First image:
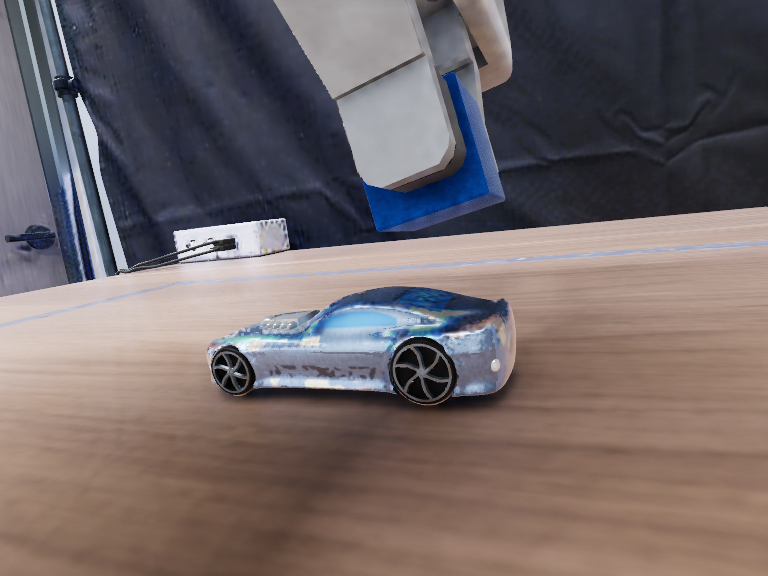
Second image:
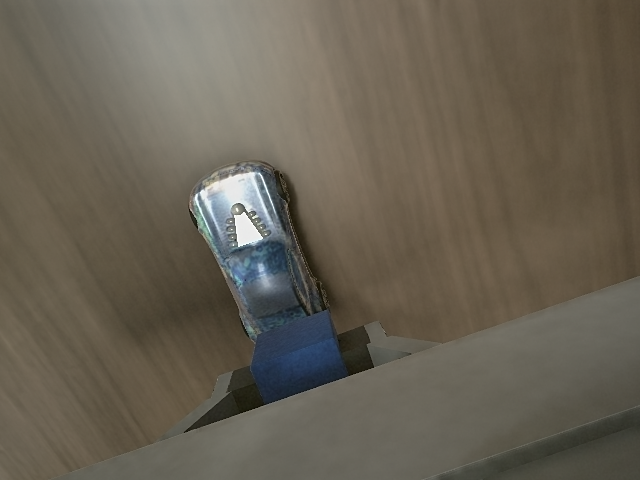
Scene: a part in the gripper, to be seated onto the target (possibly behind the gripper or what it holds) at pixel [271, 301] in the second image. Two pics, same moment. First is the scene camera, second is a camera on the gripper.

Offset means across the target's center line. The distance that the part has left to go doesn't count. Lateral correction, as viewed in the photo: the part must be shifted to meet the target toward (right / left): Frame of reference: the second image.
Left
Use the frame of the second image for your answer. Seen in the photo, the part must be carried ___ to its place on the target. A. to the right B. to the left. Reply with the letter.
B
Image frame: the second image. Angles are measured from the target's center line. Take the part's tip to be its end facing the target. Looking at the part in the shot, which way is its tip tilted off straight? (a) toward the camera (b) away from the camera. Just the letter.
b
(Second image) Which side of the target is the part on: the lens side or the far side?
the far side
